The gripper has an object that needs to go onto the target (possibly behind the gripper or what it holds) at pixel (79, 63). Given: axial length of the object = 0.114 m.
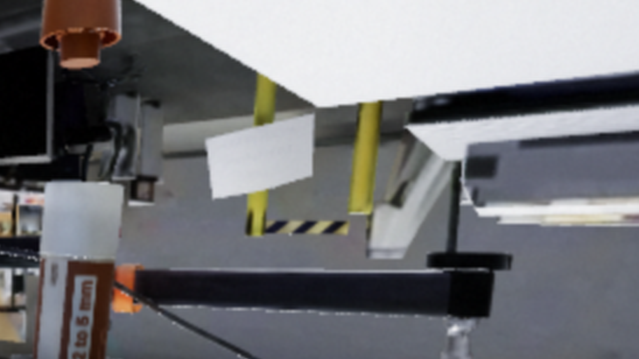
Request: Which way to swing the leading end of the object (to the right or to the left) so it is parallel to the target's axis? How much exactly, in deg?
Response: 3.7° left
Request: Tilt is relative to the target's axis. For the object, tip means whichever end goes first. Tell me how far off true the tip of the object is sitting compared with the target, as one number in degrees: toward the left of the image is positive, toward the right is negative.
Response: -3.7°
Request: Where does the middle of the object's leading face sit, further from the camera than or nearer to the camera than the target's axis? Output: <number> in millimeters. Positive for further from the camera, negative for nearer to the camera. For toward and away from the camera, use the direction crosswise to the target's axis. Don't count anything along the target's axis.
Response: -7.5
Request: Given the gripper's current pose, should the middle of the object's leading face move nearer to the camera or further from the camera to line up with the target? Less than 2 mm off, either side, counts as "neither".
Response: further
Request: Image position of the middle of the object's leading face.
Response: [84, 183]
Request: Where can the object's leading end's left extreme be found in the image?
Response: [45, 182]
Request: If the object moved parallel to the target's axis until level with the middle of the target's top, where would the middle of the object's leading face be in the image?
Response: [88, 54]
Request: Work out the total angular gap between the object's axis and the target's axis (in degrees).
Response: 3.8
